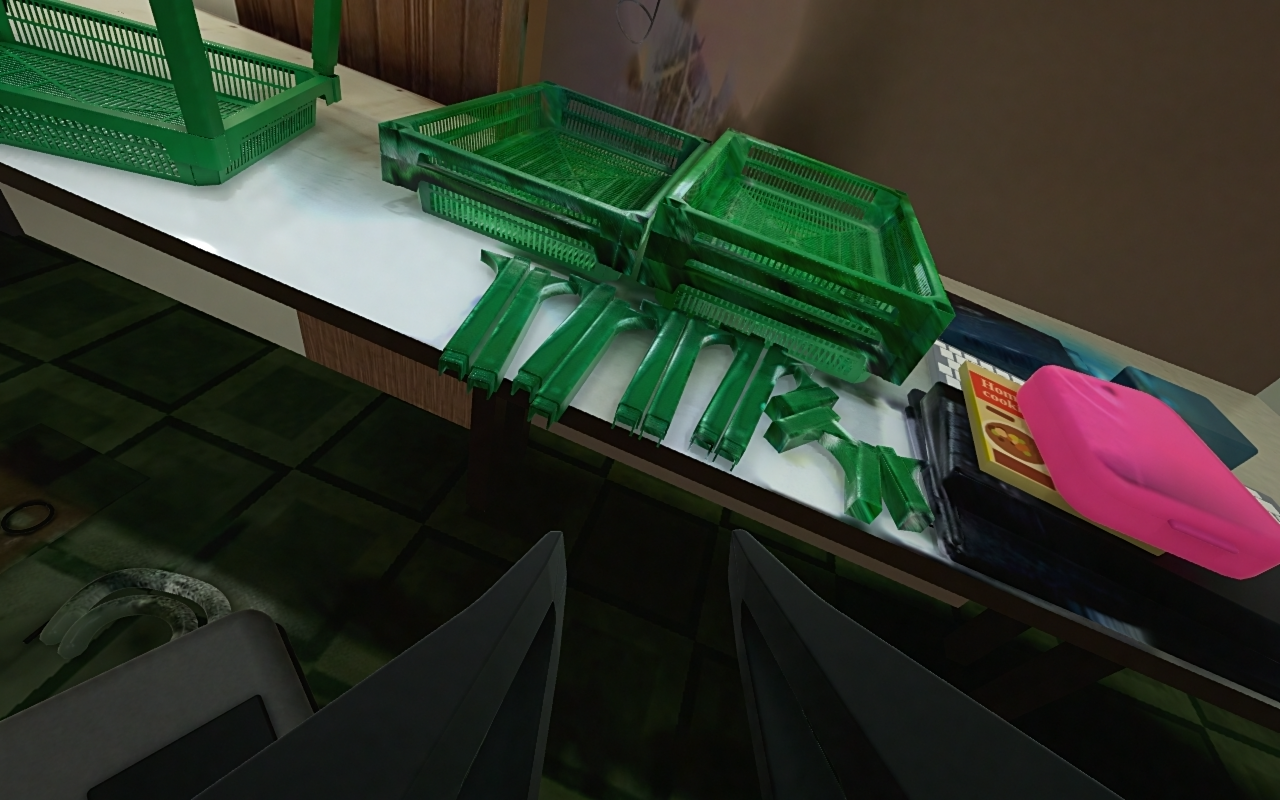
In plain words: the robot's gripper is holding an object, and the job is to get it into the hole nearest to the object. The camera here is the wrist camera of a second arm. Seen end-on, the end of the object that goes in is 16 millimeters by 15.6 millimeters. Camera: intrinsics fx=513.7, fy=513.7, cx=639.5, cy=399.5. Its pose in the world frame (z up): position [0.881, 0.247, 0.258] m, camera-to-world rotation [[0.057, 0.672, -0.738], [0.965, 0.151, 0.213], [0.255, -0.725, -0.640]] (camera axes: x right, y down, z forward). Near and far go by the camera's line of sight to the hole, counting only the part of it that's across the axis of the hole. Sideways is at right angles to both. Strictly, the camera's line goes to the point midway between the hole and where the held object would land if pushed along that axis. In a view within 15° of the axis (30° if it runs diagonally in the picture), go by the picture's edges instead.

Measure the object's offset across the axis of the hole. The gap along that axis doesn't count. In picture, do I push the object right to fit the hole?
Yes

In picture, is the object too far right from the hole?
No

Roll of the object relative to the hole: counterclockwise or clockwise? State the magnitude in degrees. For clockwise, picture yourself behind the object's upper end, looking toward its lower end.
Unclear from this view: probably between 40.0° clockwise and 10.0° clockwise. I'd look again from closer, or from another side.

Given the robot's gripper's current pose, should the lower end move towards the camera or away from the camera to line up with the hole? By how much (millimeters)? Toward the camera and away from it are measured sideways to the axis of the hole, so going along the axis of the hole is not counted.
Hard to tell from this view: probably between 6 mm towards and 10 mm away. I'd look again from closer, or from another side.

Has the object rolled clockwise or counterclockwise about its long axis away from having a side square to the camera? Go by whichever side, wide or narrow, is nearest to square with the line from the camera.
Clockwise

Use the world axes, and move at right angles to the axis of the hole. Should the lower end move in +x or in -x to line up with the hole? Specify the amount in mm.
Can't tell exactly from this view: somewhere between 6 mm -x and 6 mm +x. I'd look again from closer, or from another side.

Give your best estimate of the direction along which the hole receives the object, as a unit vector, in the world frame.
[0.00, 0.00, -1.00]

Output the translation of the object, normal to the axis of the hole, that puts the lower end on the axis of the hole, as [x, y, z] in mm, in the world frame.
[-2.0, 4.5, 0.0]

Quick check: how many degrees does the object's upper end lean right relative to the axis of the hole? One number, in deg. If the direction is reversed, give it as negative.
10.0

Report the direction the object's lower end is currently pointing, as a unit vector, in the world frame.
[0.00, -0.19, -0.98]

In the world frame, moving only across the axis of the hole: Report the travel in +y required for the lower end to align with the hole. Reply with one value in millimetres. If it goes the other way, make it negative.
4

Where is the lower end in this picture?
[323, 72]

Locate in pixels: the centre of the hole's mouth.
[328, 74]

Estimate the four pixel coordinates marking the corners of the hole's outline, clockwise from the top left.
[317, 74], [323, 71], [338, 75], [332, 78]

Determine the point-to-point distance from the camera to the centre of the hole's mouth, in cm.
80.7 cm

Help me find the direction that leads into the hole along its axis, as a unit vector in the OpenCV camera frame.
[-0.25, 0.72, 0.64]

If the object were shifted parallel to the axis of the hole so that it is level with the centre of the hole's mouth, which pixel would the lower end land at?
[323, 73]
